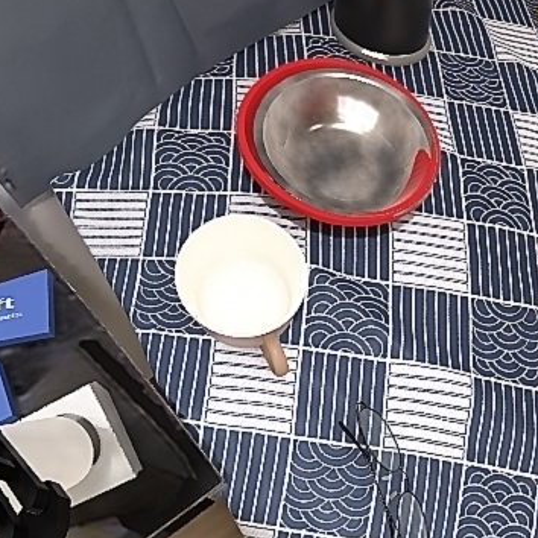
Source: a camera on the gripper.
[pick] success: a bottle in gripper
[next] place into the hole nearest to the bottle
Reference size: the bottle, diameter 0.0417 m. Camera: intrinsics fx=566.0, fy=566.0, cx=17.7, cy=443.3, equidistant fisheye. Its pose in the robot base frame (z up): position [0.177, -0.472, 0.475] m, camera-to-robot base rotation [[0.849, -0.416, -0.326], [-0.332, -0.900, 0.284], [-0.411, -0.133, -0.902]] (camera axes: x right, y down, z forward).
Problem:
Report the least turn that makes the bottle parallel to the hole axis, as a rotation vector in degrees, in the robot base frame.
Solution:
[6, 3, 1]
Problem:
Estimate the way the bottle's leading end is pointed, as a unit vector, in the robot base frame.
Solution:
[0.06, 0.23, -0.97]
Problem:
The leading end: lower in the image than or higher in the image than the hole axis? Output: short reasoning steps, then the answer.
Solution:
Leading end at (58, 452), hole at (68, 445)
Gap along the axis ≈ 48.0 mm
Pushed straight in, it lands at (74, 439)
Its miss has a component of 6.0 px toward the top of the picture
Scale that way ≈ 1.48 px/mm
Offset = 6.0 / 1.48 = 4.1 mm
Final answer: higher
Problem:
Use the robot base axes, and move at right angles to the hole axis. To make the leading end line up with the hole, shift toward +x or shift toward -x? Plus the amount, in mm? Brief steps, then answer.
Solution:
Move to the right ≈ -3.5 mm, along [0.89, -0.44, -0.15]
Move toward the bottom of the picture ≈ 4.0 mm, along [-0.46, -0.84, -0.28]
x: -3.5 × 0.89 + 4.0 × -0.46 = -5.0 mm
Final answer: 5.0 mm -x
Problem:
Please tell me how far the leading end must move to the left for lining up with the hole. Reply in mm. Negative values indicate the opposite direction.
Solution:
3.5
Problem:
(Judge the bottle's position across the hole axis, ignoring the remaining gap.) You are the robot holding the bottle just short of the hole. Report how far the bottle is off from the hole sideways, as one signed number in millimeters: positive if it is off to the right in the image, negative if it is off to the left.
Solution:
+3.5 mm
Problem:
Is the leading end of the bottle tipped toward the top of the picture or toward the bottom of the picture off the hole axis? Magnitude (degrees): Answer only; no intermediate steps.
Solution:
3 degrees down
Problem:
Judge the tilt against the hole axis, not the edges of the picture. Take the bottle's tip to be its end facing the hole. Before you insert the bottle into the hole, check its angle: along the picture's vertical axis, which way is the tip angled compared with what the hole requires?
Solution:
Down
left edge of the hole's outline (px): (37, 443)
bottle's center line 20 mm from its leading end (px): (47, 456)
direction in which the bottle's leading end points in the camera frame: [0.37, -0.10, 0.92]
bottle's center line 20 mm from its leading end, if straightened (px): (50, 458)
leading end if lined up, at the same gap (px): (52, 458)
